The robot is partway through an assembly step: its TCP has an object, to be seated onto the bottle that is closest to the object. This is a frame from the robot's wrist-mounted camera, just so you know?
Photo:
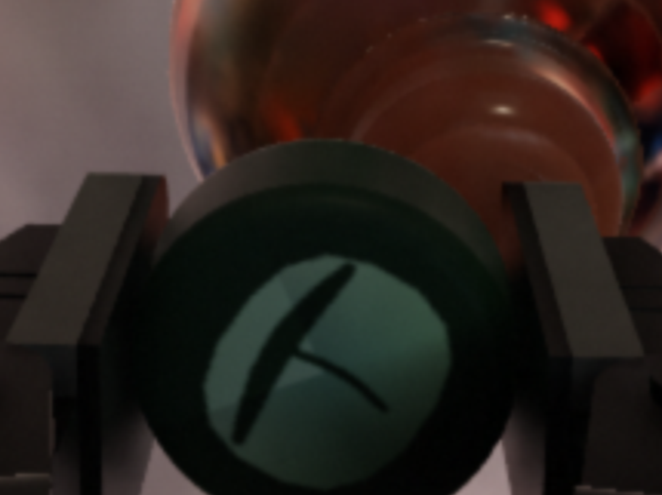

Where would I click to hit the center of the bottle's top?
(487, 231)

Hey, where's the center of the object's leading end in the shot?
(331, 297)

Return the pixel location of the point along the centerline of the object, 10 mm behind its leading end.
(329, 346)

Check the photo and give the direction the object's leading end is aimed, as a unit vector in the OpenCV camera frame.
[0.01, -0.20, 0.98]

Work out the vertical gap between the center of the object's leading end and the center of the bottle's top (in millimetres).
7 mm

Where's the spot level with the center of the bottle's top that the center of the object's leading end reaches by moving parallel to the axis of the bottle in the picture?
(332, 261)

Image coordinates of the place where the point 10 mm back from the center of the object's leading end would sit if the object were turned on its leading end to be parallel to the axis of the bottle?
(330, 353)

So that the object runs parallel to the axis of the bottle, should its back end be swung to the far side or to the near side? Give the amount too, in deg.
Far side, 4°

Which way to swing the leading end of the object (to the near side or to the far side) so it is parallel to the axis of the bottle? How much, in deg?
Near side, 4°

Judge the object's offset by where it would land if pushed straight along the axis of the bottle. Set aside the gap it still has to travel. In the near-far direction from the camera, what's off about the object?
It's too far from the camera.

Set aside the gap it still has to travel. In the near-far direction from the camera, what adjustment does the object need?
Move it nearer the camera.
